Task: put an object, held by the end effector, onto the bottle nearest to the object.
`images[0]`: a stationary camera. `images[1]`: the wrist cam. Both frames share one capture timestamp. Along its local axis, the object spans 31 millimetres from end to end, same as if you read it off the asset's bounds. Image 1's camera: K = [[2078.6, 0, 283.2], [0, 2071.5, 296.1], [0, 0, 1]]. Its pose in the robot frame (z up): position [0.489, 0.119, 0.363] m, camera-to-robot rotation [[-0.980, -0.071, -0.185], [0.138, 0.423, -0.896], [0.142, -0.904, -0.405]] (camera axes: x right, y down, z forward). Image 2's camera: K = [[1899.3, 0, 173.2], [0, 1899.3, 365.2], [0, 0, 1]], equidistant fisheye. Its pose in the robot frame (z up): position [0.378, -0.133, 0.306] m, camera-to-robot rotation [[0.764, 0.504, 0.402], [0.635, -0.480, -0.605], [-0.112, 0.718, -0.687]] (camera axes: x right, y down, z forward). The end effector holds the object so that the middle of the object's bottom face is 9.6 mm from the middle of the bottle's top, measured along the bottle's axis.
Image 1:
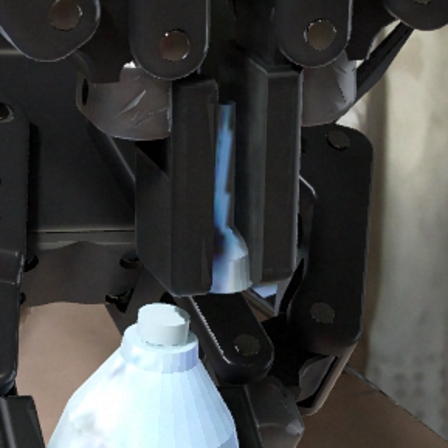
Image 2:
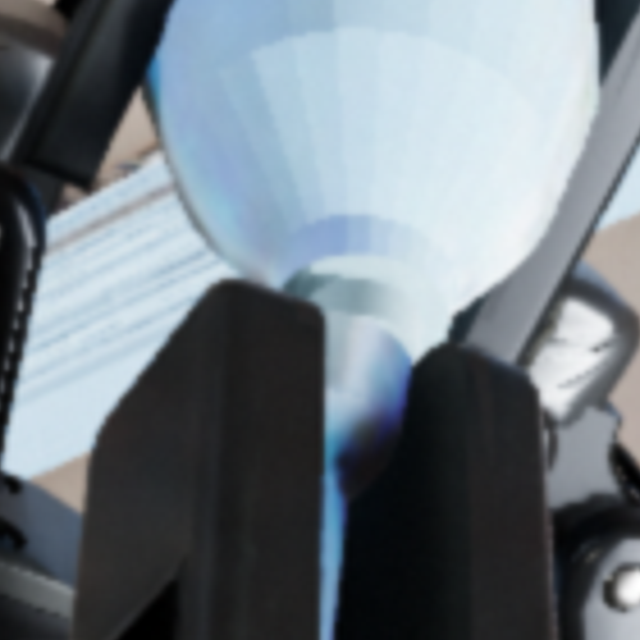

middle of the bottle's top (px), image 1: (164, 314)
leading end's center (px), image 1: (216, 278)
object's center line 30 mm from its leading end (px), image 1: (228, 111)
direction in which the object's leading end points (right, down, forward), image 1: [-0.08, 0.92, 0.38]
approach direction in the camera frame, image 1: [-0.14, 0.90, 0.40]
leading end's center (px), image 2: (315, 375)
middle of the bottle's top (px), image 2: (358, 360)
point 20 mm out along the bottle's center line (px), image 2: (343, 580)
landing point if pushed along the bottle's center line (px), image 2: (323, 275)
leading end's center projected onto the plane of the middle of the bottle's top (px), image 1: (209, 328)
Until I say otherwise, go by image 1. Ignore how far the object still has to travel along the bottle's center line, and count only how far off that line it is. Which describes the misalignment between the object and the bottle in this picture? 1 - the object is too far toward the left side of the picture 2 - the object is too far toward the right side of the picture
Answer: 2
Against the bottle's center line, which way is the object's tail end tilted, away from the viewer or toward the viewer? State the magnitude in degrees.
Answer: away, 2°
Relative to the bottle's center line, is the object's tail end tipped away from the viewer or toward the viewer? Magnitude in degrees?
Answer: away, 2°
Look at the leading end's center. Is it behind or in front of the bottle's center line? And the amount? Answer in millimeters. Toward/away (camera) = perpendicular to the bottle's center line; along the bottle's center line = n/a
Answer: in front, 3 mm
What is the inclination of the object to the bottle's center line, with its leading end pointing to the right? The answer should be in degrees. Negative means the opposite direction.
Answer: 4
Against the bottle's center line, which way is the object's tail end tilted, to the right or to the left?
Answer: left
